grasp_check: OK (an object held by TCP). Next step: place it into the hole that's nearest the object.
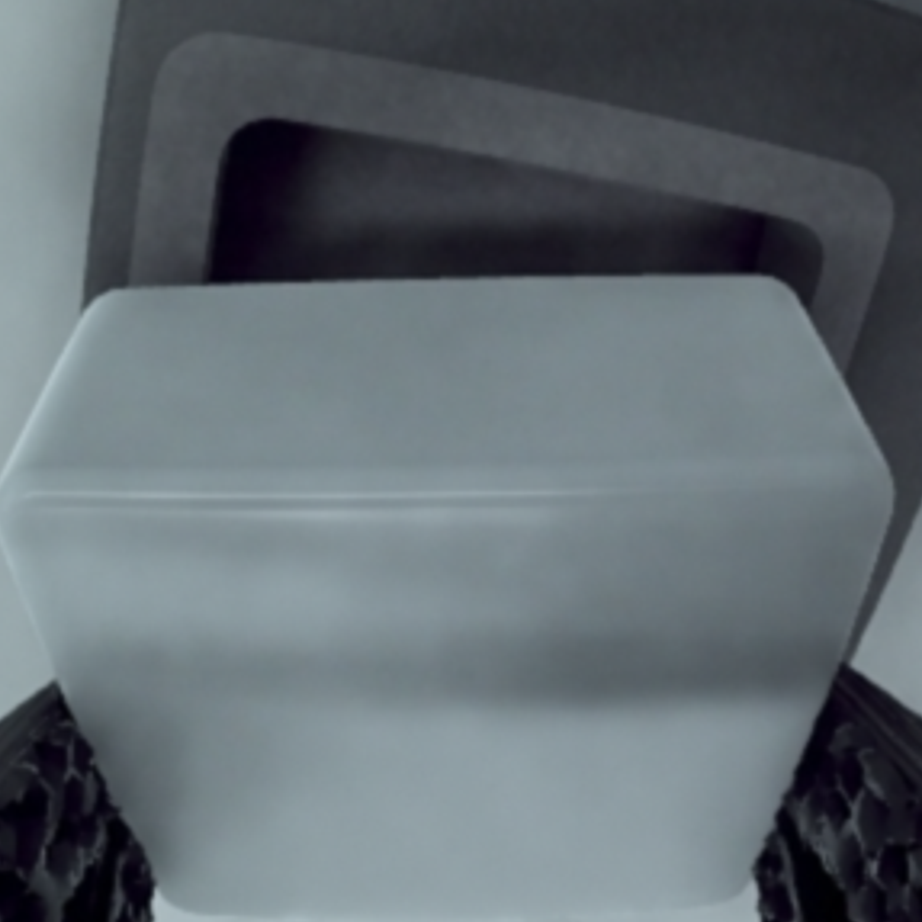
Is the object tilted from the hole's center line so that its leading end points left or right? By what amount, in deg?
9 degrees right
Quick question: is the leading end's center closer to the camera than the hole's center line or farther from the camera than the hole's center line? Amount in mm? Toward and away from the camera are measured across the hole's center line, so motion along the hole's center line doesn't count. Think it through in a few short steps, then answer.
Leading end at (446, 554), hole at (484, 459)
Gap along the axis ≈ 9.1 mm
Pushed straight in, it lands at (435, 506)
Its miss has a component of 31.1 px farther from the camera
Scale that way ≈ 8.55 px/mm
Offset = 31.1 / 8.55 = 3.6 mm
=> 3.6 mm farther
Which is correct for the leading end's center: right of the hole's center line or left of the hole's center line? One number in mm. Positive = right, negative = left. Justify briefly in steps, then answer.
Leading end at (446, 554), hole at (484, 459)
Gap along the axis ≈ 9.1 mm
Pushed straight in, it lands at (435, 506)
Its miss has a component of 60.7 px left
Scale that way ≈ 9.9 px/mm
Offset = 60.7 / 9.9 = 6.1 mm
=> -6.1
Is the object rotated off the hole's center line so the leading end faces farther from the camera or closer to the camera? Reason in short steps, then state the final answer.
If it were straight, the object would be seen about 34° from end-on
It's seen about 44° from end-on
Its back end leans 44 - 34 = 10° farther from the camera, so its leading end points closer to the camera
=> closer
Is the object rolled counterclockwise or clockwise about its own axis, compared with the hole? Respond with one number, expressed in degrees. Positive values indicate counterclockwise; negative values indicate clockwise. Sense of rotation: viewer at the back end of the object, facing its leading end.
14
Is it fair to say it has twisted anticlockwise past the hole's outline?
Yes
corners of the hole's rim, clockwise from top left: (227, 110), (834, 229), (666, 703), (161, 661)
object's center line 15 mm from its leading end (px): (448, 677)
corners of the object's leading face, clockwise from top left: (73, 288), (807, 273), (707, 725), (197, 734)
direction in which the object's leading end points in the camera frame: [-0.01, -0.56, 0.83]
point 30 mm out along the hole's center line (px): (548, 641)
